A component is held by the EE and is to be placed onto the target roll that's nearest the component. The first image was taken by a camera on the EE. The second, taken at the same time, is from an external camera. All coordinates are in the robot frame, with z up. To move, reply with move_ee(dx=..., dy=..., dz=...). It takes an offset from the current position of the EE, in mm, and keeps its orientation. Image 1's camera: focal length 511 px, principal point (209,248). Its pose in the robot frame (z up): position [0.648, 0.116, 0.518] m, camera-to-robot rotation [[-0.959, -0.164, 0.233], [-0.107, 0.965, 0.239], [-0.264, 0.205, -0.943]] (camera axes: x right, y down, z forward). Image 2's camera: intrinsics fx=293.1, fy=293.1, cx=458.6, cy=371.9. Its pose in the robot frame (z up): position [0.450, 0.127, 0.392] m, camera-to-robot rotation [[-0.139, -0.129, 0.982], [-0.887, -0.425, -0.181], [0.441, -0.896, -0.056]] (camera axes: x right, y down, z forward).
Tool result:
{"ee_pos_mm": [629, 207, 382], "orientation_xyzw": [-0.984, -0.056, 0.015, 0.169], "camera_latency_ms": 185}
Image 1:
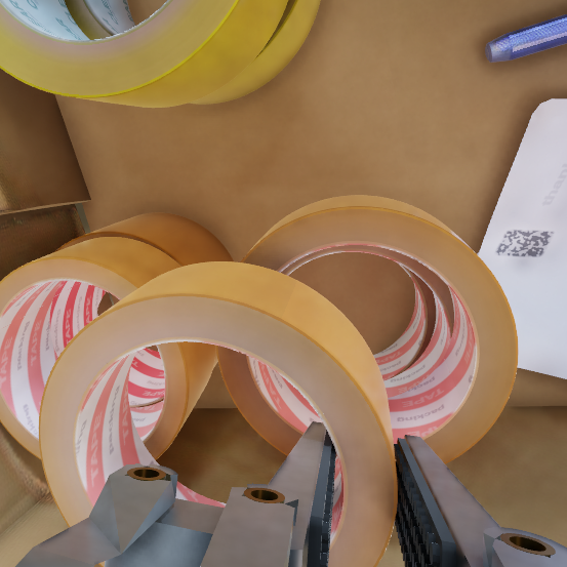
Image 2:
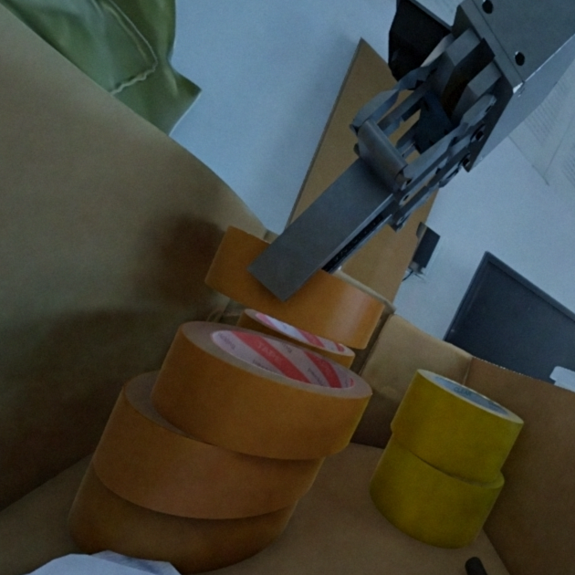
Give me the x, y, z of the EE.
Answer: [629, 207, 382]
